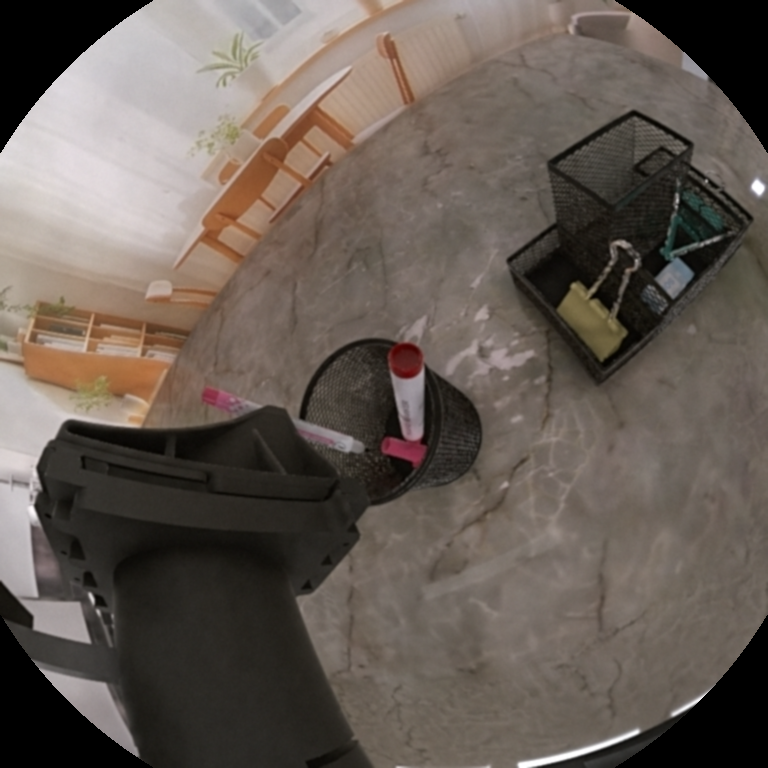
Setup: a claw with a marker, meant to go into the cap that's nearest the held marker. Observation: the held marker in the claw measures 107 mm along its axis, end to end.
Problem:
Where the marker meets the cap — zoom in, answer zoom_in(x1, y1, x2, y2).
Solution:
zoom_in(310, 400, 410, 500)
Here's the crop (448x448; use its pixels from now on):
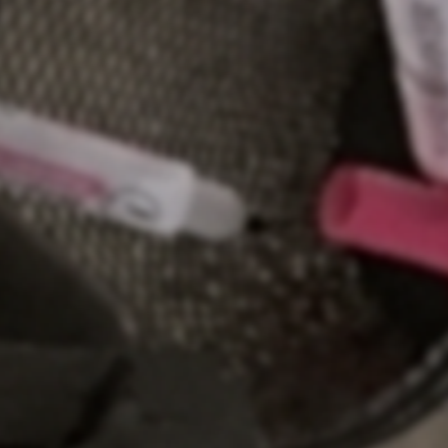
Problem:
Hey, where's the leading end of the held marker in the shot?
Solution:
(272, 228)
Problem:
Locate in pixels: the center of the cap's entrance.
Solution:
(340, 200)
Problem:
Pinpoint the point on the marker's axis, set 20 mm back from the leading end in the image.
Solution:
(145, 190)
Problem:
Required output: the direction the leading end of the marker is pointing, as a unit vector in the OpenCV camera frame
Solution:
[0.84, 0.35, 0.41]
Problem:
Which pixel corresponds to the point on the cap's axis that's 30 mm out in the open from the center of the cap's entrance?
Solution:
(155, 146)
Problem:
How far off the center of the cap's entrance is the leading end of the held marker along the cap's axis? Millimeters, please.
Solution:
9.4 mm
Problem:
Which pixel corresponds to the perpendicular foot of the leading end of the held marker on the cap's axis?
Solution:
(285, 184)
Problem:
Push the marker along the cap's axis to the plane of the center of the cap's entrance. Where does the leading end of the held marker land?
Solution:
(327, 243)
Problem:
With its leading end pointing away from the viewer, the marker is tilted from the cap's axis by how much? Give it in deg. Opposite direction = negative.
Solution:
-1.6
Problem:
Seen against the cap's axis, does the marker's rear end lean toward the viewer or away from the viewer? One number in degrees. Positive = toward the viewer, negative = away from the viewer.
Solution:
-1.6
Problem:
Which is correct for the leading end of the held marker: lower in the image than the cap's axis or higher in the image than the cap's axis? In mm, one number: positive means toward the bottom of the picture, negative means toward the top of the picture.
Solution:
6.5
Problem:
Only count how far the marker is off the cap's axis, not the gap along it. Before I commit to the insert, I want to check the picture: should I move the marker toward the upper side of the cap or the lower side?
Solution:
Move it toward the upper side in the picture.
